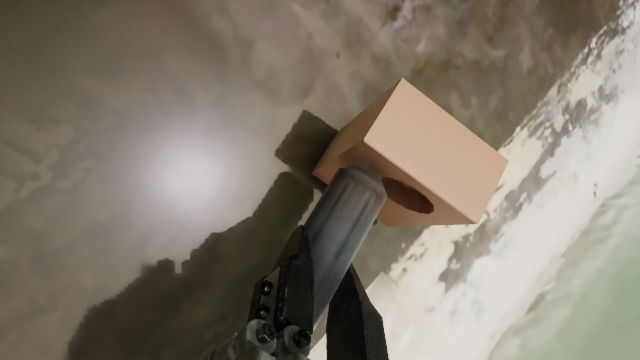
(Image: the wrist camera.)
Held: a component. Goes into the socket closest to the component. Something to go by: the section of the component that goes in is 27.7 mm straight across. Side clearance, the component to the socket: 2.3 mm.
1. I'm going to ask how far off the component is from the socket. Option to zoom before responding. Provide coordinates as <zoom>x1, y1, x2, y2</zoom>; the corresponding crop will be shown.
<zoom>240, 100, 450, 310</zoom>
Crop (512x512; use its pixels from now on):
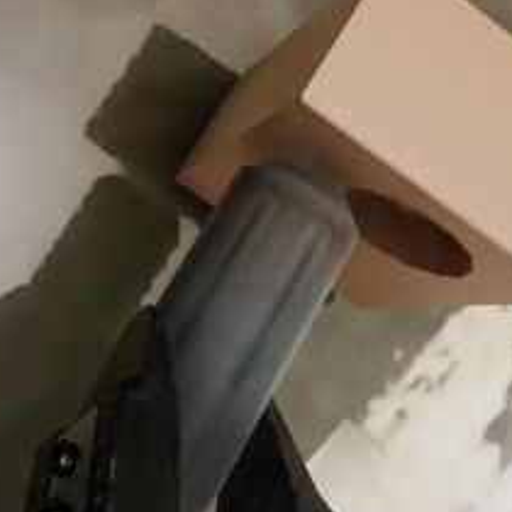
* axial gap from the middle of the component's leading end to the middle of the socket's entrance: 2.6 mm

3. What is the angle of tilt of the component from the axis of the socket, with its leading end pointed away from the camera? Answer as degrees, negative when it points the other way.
0.2
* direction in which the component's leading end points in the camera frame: [0.52, -0.81, 0.26]

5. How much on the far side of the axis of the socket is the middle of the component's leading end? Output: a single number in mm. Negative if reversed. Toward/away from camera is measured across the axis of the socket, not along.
-4.0

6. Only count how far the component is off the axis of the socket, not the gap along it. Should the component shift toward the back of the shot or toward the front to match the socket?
Toward the back

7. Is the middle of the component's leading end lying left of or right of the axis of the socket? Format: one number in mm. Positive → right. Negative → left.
-19.9

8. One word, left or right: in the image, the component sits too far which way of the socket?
left

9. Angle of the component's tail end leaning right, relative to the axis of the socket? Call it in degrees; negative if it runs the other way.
0.0

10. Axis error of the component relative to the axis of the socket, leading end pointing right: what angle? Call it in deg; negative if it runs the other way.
0.0
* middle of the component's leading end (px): (307, 187)
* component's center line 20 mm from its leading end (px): (256, 271)
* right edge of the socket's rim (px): (470, 274)
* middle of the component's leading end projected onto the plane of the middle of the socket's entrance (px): (313, 177)
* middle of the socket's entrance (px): (398, 233)
